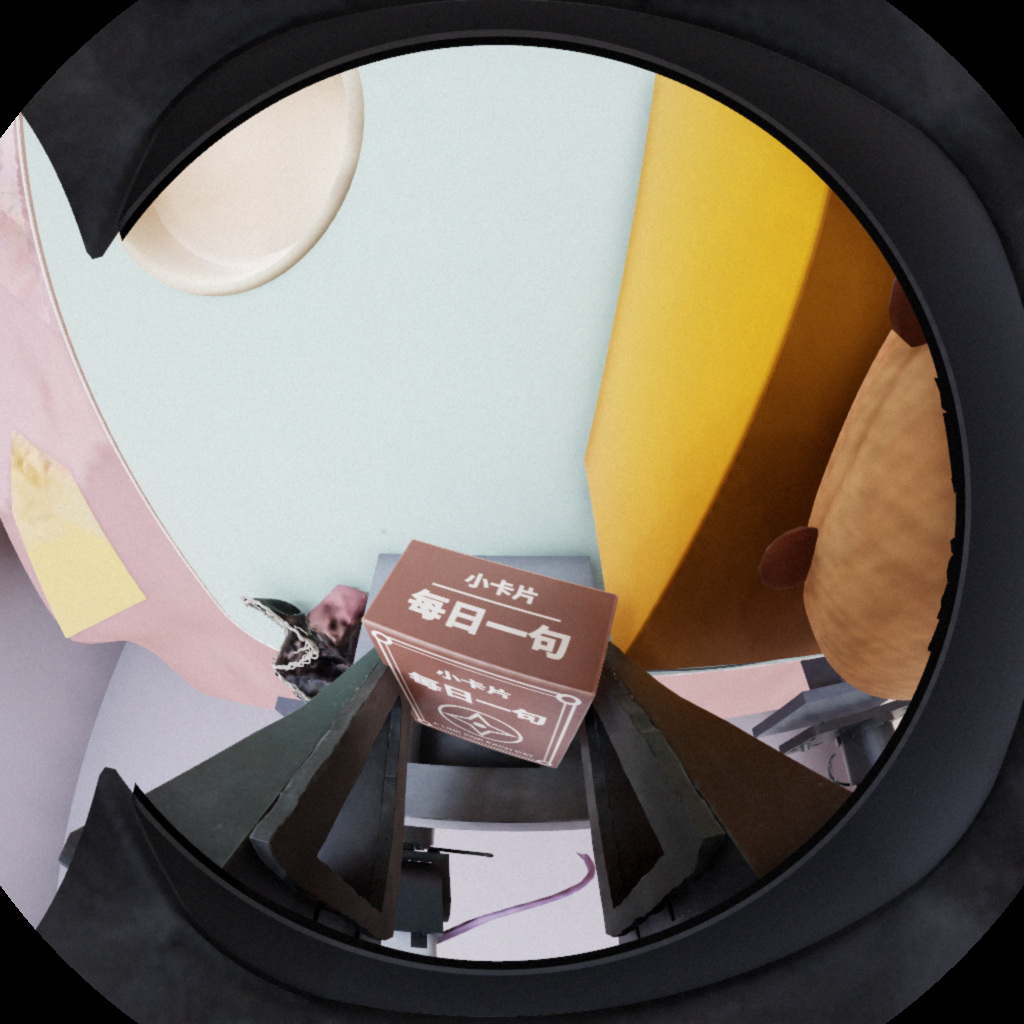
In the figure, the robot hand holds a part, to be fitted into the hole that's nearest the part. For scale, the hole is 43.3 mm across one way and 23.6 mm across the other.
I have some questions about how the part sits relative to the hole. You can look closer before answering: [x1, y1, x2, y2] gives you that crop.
[330, 520, 690, 880]
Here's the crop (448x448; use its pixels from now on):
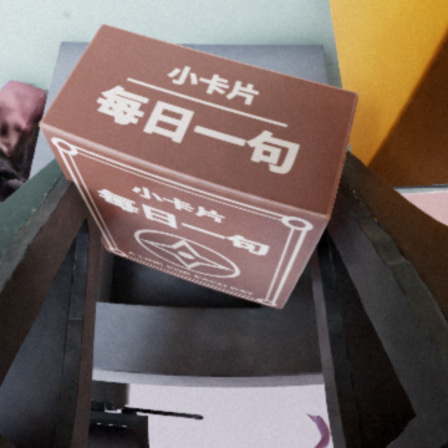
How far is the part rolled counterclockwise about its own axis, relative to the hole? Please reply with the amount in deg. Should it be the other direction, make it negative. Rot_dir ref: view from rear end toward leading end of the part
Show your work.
Across its leading end, its midline runs from (124, 213) to (295, 268)
Matched to the hole, that would run from (117, 238) to (298, 241)
So it's rolled about 18° clockwise
Final answer: -18
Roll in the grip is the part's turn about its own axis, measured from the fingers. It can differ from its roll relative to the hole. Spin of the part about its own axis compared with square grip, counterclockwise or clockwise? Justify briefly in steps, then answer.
Across its leading end, its midline runs from (124, 213) to (295, 268)
Square in the fingers, that would run from (116, 241) to (297, 238)
So it's rolled about 21° clockwise
Final answer: Clockwise
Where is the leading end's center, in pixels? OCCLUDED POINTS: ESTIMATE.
(207, 242)
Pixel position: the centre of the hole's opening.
(178, 261)
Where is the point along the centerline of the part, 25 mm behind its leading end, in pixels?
(204, 198)
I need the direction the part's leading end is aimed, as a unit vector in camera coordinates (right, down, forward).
[-0.01, 0.71, 0.71]
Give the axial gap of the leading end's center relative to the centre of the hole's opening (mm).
14.5 mm
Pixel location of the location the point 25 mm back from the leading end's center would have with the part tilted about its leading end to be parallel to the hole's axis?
(204, 198)
